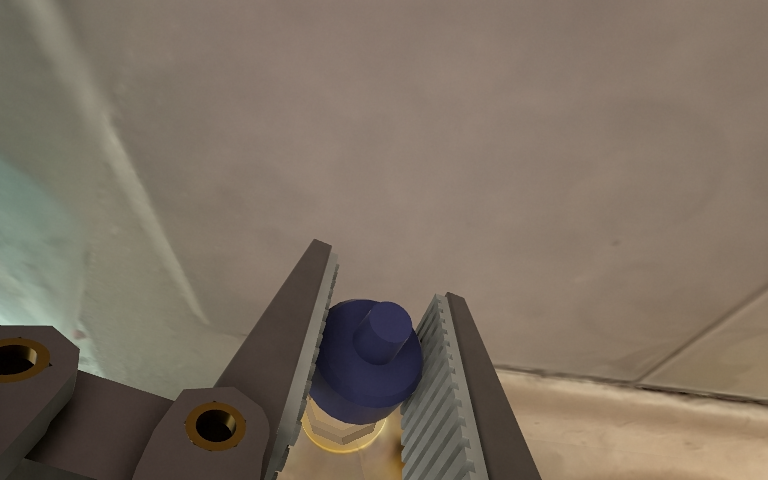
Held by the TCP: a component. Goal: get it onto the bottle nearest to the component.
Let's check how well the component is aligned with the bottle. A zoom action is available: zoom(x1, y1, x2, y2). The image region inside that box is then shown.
zoom(230, 290, 420, 480)
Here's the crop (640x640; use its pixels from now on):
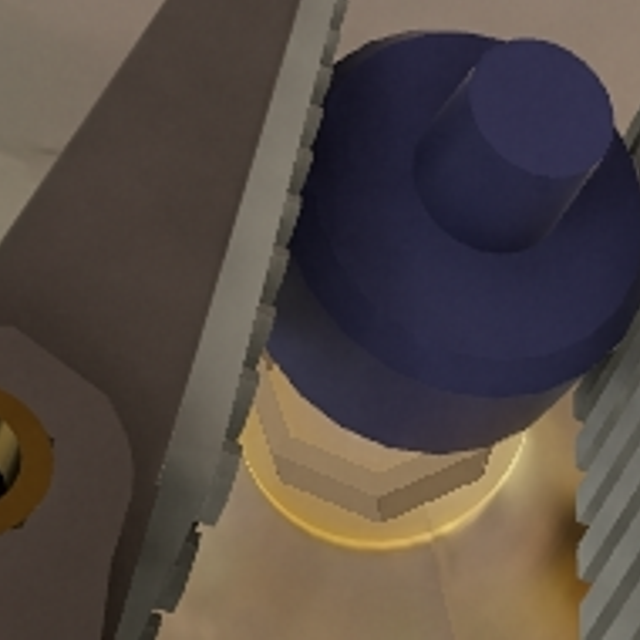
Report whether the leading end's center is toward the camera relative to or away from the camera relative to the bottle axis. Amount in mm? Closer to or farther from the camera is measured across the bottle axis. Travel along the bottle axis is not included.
Away, 3.2 mm
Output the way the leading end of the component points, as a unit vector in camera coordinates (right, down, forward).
[-0.35, 0.62, 0.70]
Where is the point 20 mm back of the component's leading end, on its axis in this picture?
[530, 122]
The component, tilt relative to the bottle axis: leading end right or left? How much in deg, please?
Left, 18°
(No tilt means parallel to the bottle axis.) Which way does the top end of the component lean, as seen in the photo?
Right
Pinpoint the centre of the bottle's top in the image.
[383, 345]
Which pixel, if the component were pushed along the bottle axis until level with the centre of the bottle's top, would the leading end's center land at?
[423, 300]
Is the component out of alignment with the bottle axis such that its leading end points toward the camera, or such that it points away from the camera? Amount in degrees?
Toward, 2°
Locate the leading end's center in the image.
[424, 264]
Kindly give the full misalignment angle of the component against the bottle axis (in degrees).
18°
